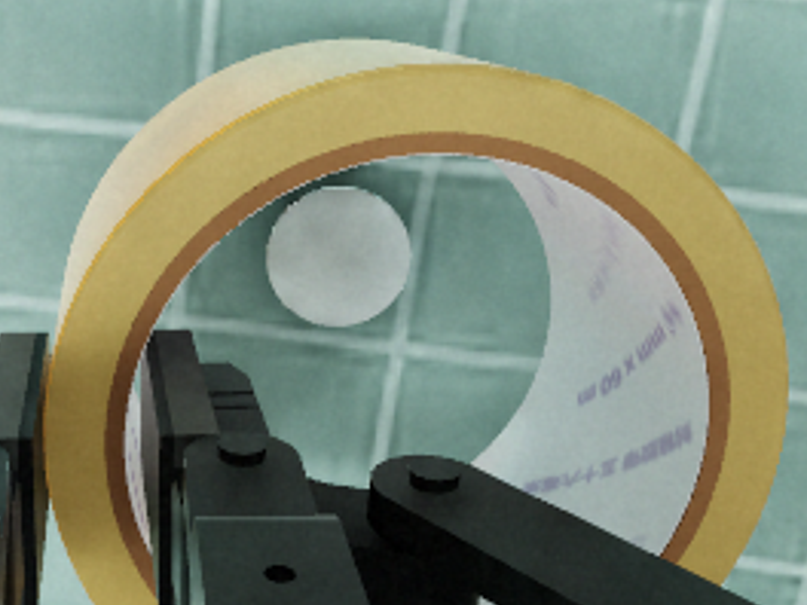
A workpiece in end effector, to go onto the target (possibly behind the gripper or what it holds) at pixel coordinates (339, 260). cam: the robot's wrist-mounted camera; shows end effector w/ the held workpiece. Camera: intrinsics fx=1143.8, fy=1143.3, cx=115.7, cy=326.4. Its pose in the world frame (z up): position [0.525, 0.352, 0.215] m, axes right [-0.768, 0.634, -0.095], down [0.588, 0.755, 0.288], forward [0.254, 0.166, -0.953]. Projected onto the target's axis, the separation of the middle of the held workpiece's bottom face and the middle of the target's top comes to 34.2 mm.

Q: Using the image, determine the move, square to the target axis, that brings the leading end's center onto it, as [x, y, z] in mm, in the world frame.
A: [-4.4, 0.3, 0.0]
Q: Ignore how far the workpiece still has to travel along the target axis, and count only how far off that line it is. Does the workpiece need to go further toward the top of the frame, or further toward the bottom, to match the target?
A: Further toward the top
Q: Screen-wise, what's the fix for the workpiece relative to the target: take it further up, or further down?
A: Take it further up on the screen.
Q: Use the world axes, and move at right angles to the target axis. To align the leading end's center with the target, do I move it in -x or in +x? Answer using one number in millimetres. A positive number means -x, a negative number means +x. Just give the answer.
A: 4.4
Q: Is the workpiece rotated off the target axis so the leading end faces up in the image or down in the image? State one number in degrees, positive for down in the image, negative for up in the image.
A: 0
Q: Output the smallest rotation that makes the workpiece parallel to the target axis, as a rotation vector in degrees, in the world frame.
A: [4, 4, 0]
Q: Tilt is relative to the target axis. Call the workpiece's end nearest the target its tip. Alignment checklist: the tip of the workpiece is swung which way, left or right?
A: left
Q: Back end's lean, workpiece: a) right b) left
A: a
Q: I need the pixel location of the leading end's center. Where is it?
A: (335, 321)
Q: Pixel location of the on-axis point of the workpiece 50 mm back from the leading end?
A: (407, 432)
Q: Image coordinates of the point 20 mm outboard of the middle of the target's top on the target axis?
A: (349, 285)
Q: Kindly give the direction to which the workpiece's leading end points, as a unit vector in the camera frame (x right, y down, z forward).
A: [0.00, -0.29, 0.96]
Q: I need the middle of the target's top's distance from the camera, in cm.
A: 23.3 cm
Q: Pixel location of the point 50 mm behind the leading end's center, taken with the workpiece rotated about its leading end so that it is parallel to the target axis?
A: (369, 429)
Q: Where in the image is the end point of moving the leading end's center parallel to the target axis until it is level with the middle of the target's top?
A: (320, 272)
